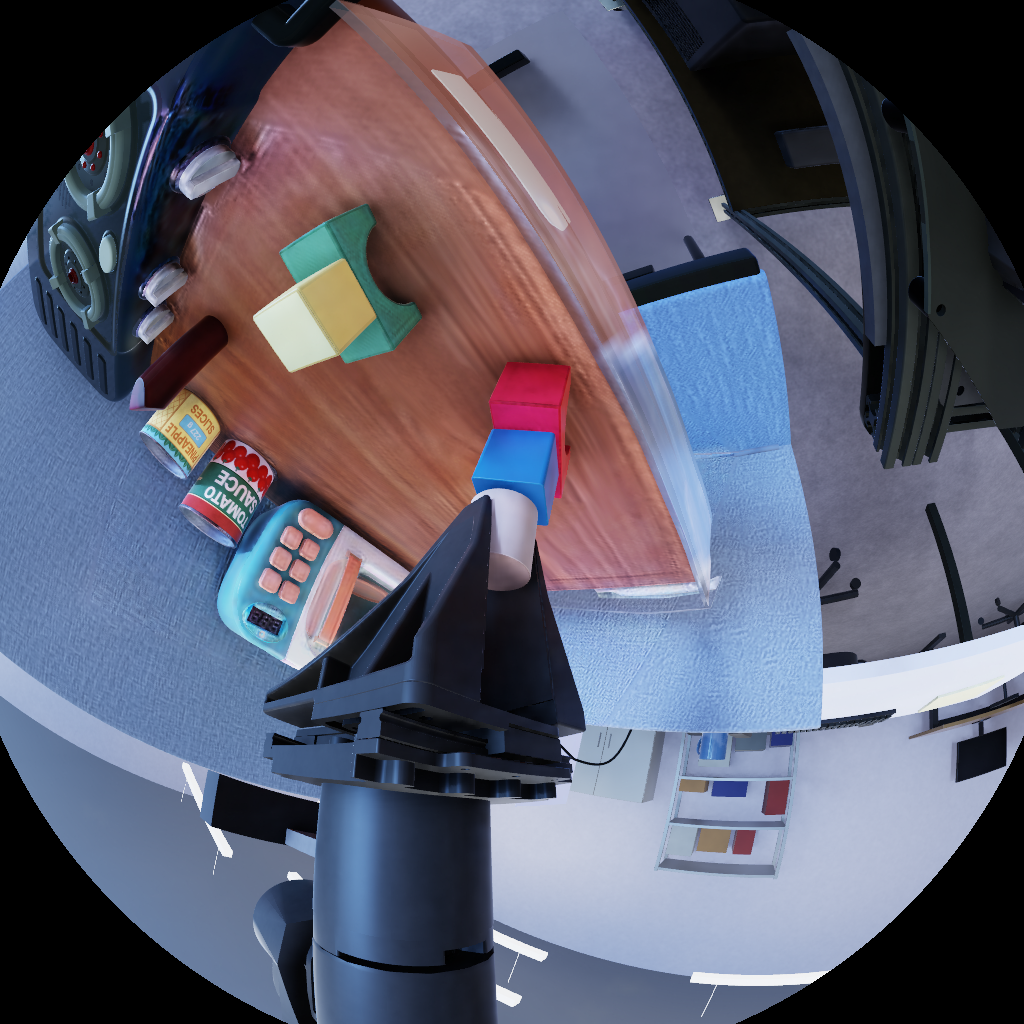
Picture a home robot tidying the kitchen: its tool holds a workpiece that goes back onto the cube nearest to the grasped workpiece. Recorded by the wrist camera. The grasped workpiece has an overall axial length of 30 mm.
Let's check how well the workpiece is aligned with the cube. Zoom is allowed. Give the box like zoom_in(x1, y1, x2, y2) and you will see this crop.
zoom_in(440, 440, 580, 580)
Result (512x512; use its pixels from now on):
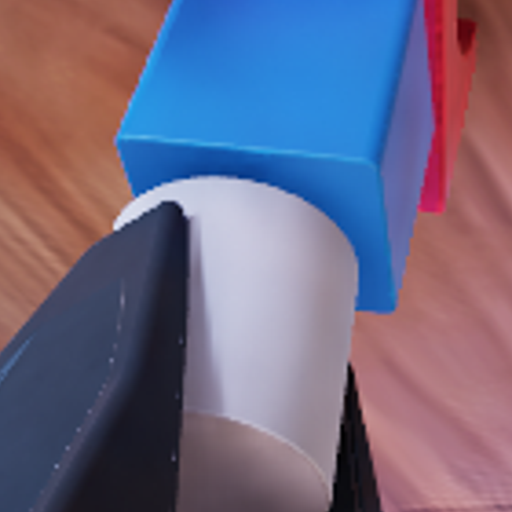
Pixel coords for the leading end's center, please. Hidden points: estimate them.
(234, 261)
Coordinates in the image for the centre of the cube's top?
(261, 231)
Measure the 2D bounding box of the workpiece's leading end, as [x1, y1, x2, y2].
[111, 175, 358, 336]
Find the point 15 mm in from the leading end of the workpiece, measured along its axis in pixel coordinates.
(213, 368)
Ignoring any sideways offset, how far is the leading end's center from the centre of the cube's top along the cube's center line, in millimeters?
3.1 mm
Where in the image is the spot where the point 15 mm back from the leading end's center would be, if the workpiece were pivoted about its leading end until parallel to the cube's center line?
(199, 372)
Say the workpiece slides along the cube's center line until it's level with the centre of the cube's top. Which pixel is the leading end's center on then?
(240, 239)
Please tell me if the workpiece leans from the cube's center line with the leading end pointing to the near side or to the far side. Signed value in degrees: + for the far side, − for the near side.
6
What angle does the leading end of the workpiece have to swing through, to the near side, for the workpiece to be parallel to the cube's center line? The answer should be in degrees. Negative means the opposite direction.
6
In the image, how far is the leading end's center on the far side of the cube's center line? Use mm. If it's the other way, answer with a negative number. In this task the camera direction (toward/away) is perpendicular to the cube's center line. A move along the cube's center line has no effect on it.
2.9
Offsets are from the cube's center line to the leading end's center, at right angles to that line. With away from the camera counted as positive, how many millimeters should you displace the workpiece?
-2.9 mm
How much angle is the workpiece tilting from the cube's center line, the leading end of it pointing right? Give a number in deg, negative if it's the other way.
-5
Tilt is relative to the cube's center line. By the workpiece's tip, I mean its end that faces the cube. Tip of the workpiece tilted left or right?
Left
